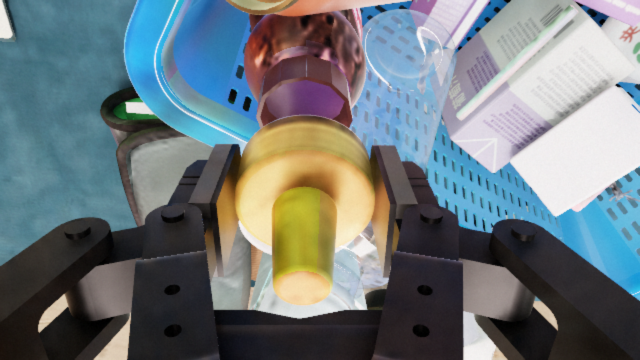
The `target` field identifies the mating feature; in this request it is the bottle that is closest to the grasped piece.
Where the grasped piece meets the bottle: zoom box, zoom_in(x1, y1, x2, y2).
zoom_in(150, 20, 490, 360)
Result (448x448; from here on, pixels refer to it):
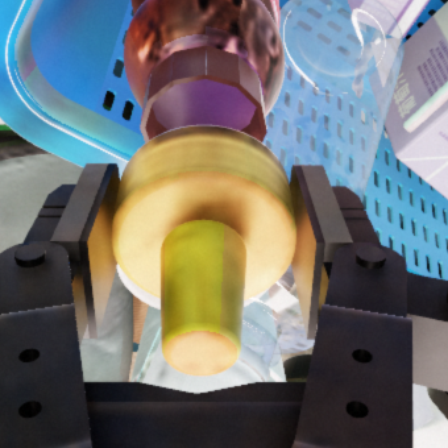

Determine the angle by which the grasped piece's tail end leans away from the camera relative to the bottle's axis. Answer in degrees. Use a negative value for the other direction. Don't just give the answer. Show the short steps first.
If it were straight, the grasped piece would be seen about 42° from end-on
It's seen about 38° from end-on
Its tail end leans 42 - 38 = 4° toward the camera, so its leading end points away from the camera
So: -4

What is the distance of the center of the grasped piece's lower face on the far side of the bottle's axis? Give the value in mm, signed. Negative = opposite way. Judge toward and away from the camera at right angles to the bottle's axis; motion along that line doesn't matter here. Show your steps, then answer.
Leading end at (205, 193), bottle at (203, 130)
Gap along the axis ≈ 29.6 mm
Pushed straight on, it lands at (205, 122)
Its miss has a component of 7.3 px toward the camera
Scale that way ≈ 2.96 px/mm
Offset = 7.3 / 2.96 = 2.5 mm
So: -2.5
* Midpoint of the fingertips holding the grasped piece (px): (204, 211)
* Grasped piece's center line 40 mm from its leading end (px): (201, 322)
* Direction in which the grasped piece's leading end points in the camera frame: [-0.01, -0.64, 0.77]
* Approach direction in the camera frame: [-0.02, -0.68, 0.73]
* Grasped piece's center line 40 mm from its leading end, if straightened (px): (204, 329)
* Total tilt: 3°
